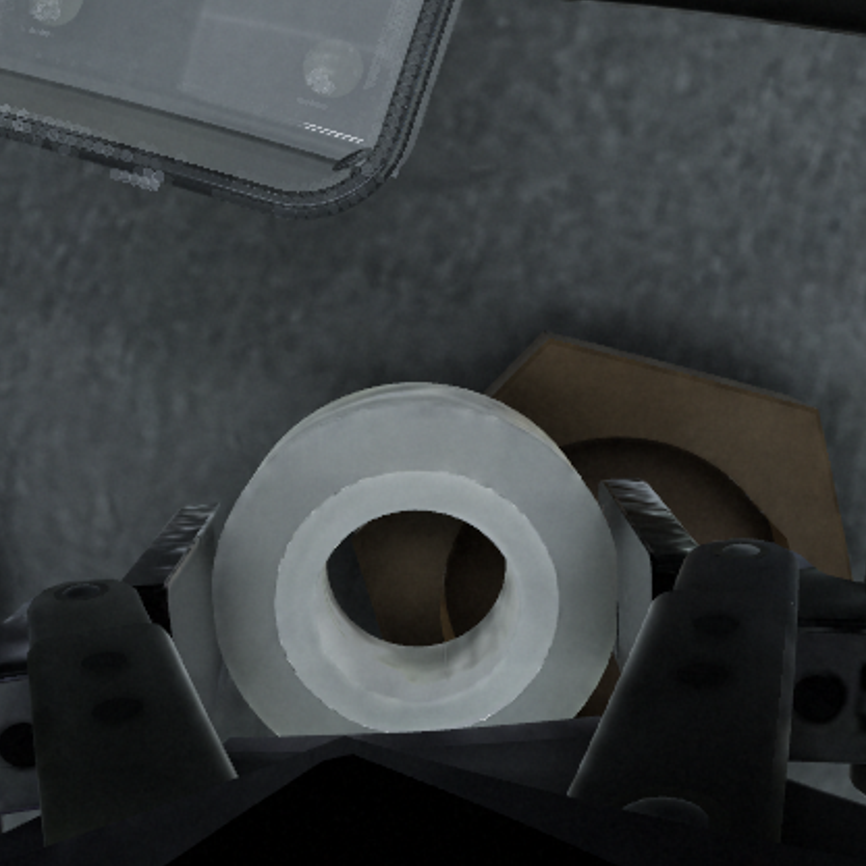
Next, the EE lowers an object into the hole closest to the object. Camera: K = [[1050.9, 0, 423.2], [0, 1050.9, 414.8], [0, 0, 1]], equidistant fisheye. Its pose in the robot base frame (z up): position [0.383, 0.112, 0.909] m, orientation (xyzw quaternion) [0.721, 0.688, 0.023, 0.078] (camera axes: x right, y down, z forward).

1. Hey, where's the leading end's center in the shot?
(423, 562)
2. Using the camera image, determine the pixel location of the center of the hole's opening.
(620, 607)
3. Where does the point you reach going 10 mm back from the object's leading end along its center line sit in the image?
(424, 584)
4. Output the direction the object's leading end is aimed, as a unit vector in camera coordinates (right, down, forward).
[-0.01, -0.16, 0.99]
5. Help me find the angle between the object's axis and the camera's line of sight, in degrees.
17
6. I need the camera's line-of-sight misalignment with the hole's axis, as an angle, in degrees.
20
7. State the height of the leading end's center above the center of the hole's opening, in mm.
8.2
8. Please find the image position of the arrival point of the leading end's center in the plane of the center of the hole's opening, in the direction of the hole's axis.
(427, 547)
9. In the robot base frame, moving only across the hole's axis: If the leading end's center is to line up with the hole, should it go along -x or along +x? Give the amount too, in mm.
10.9 mm +x
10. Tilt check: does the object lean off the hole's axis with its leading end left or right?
left
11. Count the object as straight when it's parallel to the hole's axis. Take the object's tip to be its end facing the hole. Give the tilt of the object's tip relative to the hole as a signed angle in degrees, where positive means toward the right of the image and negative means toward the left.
-5°
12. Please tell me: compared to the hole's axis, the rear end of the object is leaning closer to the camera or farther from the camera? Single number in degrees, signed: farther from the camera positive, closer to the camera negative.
1
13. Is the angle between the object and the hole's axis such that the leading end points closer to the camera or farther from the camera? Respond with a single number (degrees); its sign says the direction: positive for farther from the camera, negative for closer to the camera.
-1
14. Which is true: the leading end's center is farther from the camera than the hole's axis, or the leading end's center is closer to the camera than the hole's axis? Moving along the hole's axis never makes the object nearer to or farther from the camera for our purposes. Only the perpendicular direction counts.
closer
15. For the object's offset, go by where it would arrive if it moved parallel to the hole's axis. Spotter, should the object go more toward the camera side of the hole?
No
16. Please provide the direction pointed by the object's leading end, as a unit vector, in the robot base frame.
[-0.02, -0.09, -1.00]
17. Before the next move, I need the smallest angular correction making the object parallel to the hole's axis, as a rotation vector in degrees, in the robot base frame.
[5, -1, 0]
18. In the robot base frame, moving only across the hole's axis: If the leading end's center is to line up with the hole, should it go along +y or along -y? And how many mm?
29.6 mm +y
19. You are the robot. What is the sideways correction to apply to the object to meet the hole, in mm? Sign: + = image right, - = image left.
+29.2 mm
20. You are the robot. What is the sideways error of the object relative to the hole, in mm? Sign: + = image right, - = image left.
-29.2 mm
